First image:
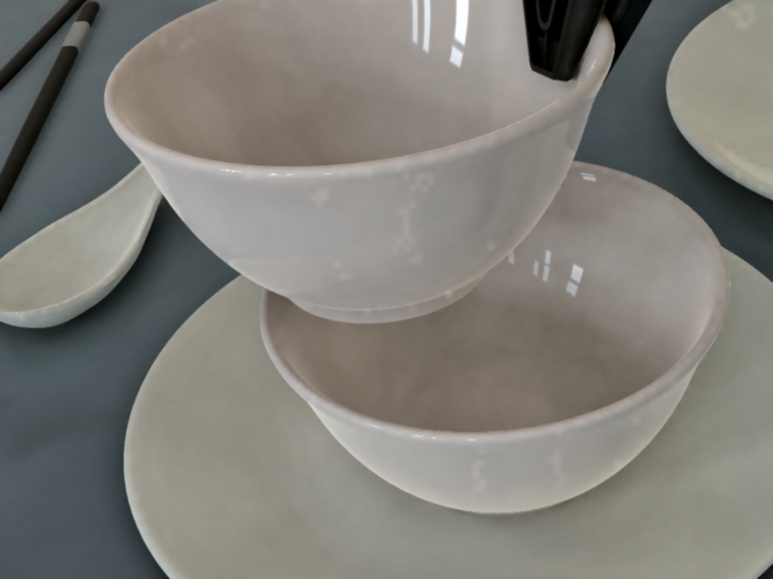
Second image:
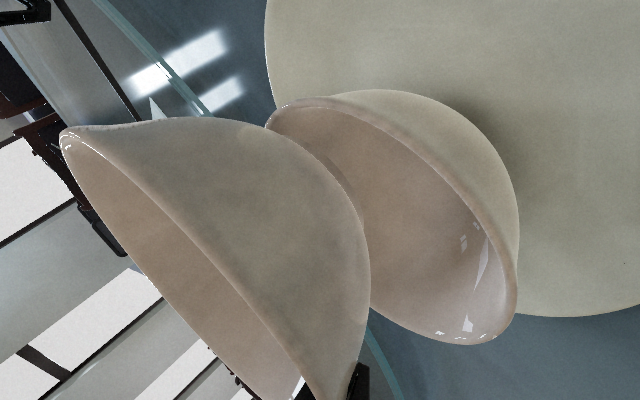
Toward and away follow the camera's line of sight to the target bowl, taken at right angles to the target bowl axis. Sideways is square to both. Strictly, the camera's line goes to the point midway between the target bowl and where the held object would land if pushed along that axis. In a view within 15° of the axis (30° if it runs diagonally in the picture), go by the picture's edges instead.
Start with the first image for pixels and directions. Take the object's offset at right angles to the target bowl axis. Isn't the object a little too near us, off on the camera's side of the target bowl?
No

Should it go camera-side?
Yes.

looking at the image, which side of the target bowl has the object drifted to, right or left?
left

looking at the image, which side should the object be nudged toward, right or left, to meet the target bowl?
right

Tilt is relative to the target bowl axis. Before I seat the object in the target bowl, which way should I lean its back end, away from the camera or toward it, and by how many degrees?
Toward the camera, by 5 degrees.

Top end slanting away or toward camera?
away

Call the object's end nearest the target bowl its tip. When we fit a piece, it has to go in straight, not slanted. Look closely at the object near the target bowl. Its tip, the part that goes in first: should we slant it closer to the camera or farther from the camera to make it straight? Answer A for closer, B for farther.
B
